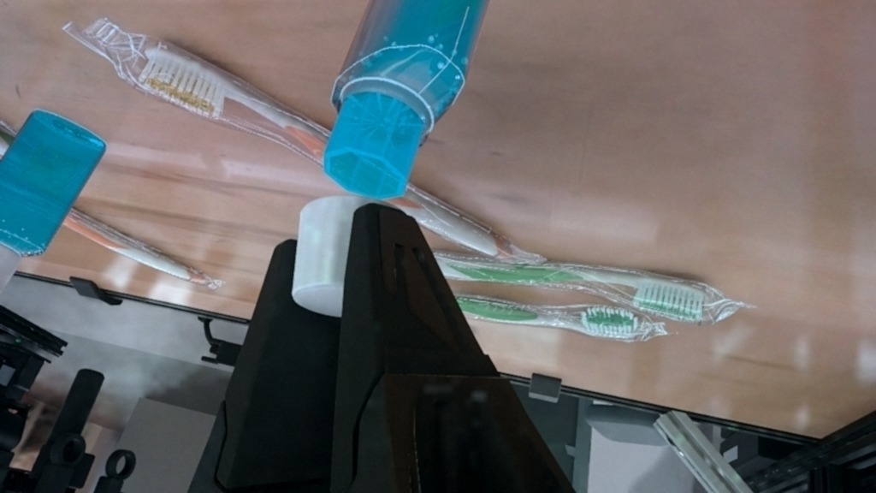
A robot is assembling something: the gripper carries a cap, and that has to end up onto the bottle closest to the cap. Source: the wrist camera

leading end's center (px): (356, 219)
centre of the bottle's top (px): (363, 175)
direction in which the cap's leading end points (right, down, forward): [0.04, -0.92, 0.38]
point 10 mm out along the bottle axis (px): (348, 217)
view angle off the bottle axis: 60°
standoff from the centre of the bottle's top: 5.2 mm
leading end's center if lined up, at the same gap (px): (355, 196)
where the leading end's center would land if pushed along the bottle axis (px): (364, 199)
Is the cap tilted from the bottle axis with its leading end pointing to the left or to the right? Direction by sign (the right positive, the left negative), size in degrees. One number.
-12
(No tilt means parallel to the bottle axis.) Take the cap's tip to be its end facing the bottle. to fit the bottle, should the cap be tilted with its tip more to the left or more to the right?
right
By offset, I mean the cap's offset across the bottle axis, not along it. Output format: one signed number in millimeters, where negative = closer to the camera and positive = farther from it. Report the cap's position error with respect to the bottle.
9.4
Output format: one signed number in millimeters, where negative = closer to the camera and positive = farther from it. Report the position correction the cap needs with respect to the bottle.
-9.4
